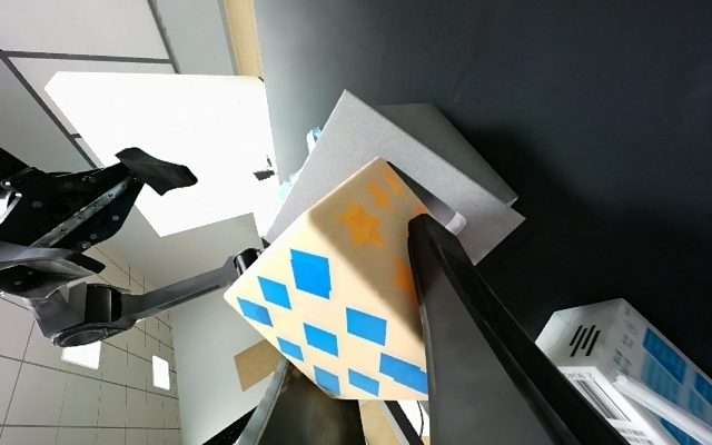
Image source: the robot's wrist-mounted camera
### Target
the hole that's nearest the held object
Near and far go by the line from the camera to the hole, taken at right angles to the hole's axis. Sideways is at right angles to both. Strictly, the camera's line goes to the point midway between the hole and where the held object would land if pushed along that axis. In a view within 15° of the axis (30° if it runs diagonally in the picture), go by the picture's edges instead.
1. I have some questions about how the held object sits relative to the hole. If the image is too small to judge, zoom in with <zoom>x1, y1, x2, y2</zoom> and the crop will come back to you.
<zoom>190, 0, 550, 360</zoom>
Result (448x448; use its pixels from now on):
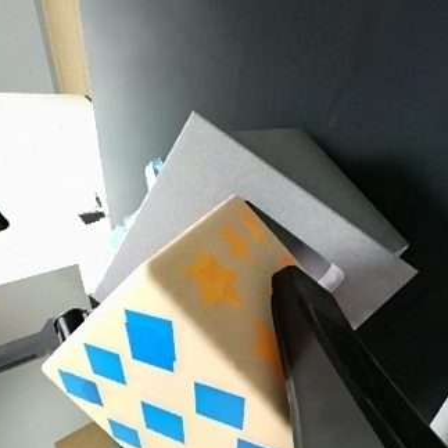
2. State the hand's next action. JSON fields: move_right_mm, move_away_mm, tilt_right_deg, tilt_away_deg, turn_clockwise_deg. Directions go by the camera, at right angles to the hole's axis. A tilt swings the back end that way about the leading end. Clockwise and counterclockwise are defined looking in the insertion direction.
{"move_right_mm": 4.5, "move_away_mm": 1.2, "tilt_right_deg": 1, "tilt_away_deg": -16, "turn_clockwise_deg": -13}
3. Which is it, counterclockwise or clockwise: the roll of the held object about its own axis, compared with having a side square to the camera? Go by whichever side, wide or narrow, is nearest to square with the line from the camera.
clockwise
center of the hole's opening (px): (250, 284)
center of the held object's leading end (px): (235, 293)
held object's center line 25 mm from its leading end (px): (213, 332)
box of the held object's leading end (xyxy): [150, 191, 344, 363]
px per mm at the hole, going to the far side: 2.0
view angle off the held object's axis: 36°
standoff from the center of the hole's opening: 23.7 mm
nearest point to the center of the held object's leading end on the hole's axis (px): (244, 300)
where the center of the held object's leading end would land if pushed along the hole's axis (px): (242, 278)
